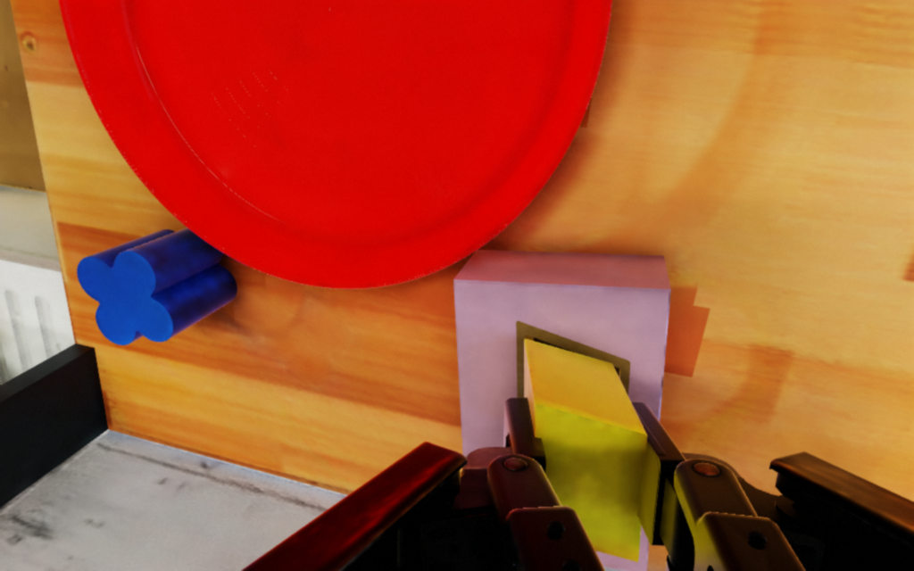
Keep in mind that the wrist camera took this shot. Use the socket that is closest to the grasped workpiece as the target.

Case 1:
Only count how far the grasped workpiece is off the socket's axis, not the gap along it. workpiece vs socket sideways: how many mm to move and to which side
1.2 mm, right

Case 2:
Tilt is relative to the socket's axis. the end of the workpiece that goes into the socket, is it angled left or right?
left

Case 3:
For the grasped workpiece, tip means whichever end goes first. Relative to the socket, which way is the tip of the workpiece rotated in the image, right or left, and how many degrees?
Left, 12 degrees

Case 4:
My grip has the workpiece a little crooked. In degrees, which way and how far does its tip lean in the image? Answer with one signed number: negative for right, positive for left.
12°

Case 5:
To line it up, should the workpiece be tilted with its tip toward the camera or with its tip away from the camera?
Tilt it 4° with its tip toward the camera.

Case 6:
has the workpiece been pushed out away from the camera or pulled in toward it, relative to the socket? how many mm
pulled in toward the camera, 2.8 mm
